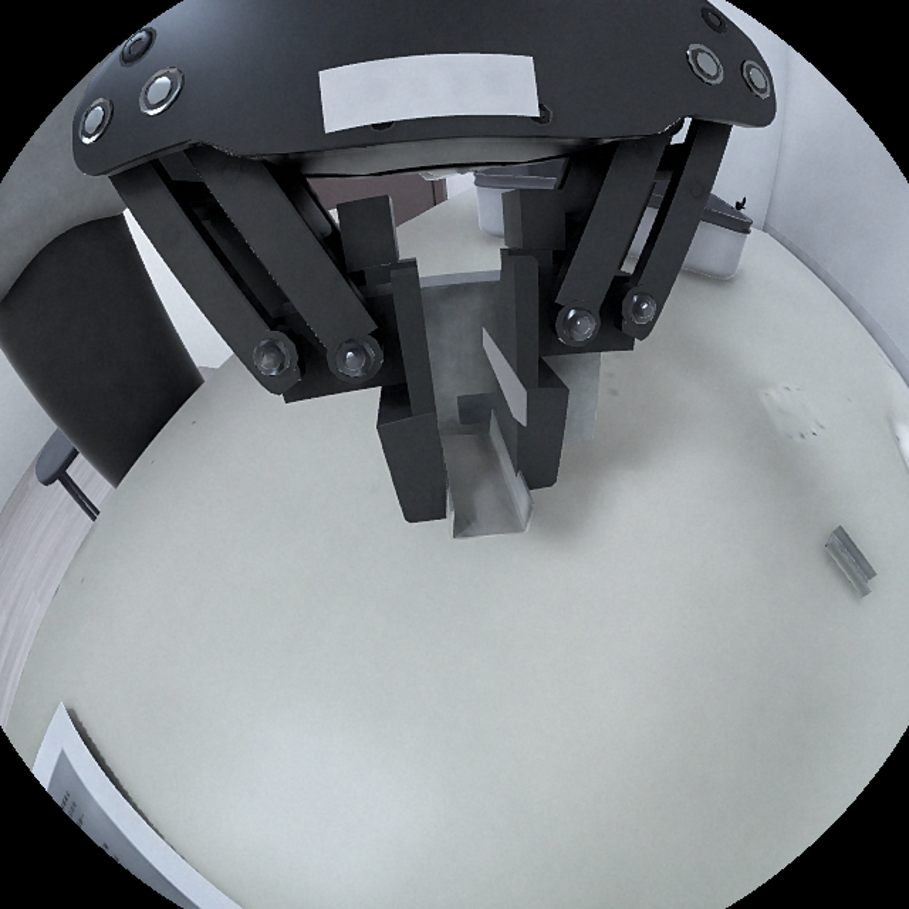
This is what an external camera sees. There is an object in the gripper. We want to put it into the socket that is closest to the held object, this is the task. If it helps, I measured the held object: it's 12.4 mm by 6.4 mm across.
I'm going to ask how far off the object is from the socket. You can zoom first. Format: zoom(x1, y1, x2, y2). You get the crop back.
zoom(380, 330, 590, 540)
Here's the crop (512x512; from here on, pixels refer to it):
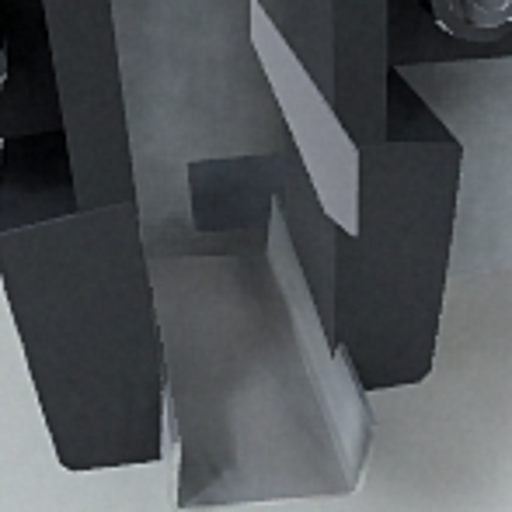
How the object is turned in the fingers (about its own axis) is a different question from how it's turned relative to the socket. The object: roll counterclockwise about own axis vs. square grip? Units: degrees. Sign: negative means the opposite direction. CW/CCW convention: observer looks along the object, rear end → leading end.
-7.3
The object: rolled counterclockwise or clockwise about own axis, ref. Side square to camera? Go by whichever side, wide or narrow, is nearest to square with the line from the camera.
Clockwise
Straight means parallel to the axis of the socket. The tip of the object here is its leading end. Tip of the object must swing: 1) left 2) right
2
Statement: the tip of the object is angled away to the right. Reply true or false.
false
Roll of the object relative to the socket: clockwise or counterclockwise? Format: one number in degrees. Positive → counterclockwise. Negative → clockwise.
-7.4
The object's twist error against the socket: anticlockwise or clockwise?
The twist error is clockwise.
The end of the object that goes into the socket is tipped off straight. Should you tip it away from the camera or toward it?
away
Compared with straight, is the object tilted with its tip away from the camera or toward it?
It's tilted with its tip toward the camera.
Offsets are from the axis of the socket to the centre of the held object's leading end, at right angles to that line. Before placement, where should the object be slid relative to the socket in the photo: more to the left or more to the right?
It should be slid more to the right.
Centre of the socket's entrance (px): (264, 191)
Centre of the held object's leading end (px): (202, 229)
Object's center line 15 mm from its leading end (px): (235, 341)
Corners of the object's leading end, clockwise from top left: (129, 199), (278, 194), (270, 258), (129, 264)
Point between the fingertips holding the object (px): (238, 378)
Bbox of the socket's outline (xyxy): [186, 147, 337, 233]
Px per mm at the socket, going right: 11.1
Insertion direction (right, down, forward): [-0.05, -0.56, 0.83]
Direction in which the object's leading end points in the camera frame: [-0.13, -0.60, 0.79]
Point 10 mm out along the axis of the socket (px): (279, 246)
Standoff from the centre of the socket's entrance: 5.7 mm
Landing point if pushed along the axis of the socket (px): (198, 198)
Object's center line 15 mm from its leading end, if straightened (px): (217, 333)
